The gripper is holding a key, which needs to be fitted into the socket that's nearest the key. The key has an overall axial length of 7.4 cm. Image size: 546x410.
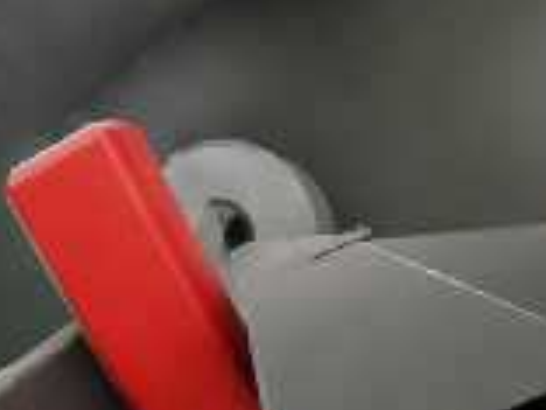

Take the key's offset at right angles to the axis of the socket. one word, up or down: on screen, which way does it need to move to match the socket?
down
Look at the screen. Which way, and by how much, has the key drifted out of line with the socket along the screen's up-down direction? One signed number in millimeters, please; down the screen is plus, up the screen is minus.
-3 mm
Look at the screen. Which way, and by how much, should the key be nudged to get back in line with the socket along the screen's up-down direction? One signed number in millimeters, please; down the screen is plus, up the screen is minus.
+3 mm
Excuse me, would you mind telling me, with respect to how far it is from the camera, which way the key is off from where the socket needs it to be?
Too far from the camera
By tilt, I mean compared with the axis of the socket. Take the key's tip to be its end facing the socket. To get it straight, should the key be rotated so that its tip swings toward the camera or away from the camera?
Toward the camera
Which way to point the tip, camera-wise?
Toward the camera.
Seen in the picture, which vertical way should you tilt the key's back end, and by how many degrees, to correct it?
Up, 10°
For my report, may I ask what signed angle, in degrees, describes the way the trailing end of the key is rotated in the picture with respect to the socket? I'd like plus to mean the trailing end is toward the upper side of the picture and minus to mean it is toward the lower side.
-10°
